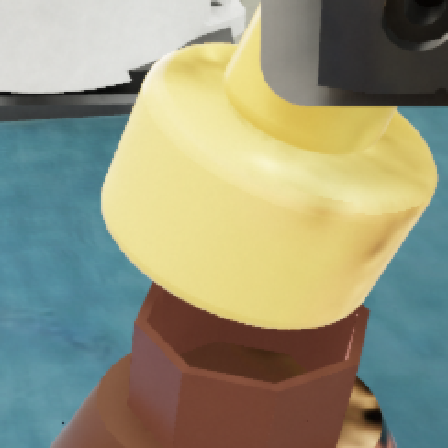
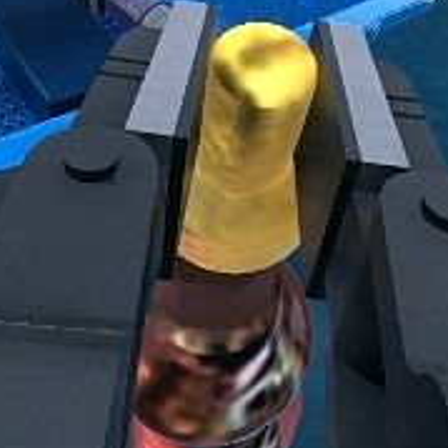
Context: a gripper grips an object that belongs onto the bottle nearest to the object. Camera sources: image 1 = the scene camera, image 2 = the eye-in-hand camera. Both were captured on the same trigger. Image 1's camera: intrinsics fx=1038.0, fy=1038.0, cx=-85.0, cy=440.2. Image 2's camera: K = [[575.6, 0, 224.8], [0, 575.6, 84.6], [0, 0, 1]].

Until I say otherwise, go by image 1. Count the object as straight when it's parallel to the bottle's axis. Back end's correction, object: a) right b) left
b
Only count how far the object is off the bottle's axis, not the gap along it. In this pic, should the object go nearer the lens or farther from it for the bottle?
Nearer
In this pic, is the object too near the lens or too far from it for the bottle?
Too far
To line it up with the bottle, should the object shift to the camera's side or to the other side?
the camera's side
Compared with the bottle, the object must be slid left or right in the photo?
Right
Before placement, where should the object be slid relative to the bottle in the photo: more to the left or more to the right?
It should be slid more to the right.
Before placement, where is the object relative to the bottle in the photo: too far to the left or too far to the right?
It's too far to the left.
